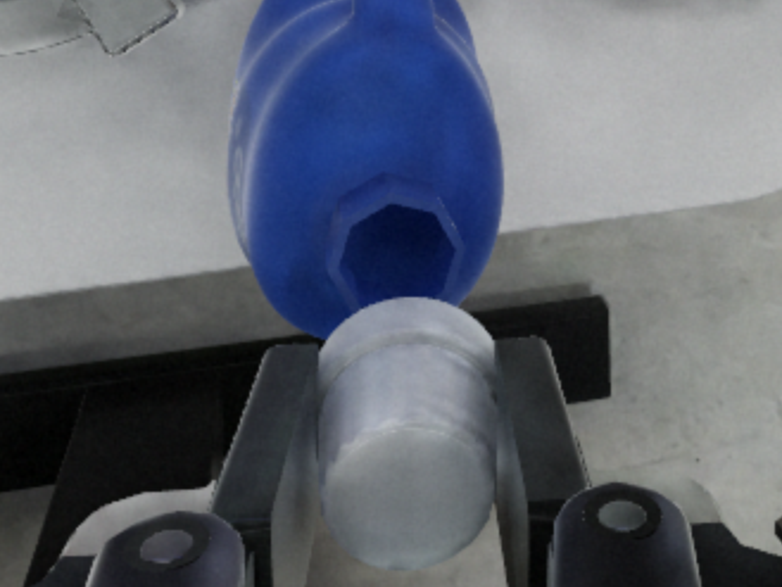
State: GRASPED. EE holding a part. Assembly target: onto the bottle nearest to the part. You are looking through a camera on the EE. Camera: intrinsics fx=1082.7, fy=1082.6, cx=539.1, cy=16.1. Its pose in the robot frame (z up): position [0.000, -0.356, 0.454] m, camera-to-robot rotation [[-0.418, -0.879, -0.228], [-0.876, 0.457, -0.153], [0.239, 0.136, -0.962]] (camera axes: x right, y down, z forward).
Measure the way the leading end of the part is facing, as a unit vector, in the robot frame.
[0.01, -0.14, -0.99]
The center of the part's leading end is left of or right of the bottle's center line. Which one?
Left
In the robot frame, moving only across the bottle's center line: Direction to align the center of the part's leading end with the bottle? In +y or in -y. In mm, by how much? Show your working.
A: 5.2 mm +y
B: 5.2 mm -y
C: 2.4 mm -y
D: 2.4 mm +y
Move right ≈ 3.2 mm, along [-0.20, -0.98, 0.00]
Move away from the camera ≈ -10.3 mm, along [-0.98, 0.20, 0.00]
y: 3.2 × -0.98 + -10.3 × 0.2 = -5.2 mm
Answer: B
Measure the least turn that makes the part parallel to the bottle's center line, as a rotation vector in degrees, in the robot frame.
[8, 0, 0]
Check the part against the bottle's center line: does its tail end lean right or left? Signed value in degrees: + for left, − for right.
8
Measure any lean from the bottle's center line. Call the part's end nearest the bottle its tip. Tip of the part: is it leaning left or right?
Right.
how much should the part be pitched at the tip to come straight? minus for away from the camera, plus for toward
-2°
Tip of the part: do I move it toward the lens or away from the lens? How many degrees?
Away from the lens, 2°
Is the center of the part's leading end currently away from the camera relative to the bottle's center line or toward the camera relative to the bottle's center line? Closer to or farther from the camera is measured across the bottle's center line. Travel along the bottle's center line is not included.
Away
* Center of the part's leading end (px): (408, 382)
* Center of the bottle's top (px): (398, 260)
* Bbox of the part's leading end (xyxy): [312, 294, 503, 467]
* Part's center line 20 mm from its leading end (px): (407, 478)
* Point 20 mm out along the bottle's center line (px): (416, 316)
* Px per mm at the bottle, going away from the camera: 6.6
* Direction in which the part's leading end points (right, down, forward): [-0.11, -0.21, 0.97]
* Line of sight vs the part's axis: 31°
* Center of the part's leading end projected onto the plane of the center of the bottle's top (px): (395, 332)
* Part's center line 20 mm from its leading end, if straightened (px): (430, 465)
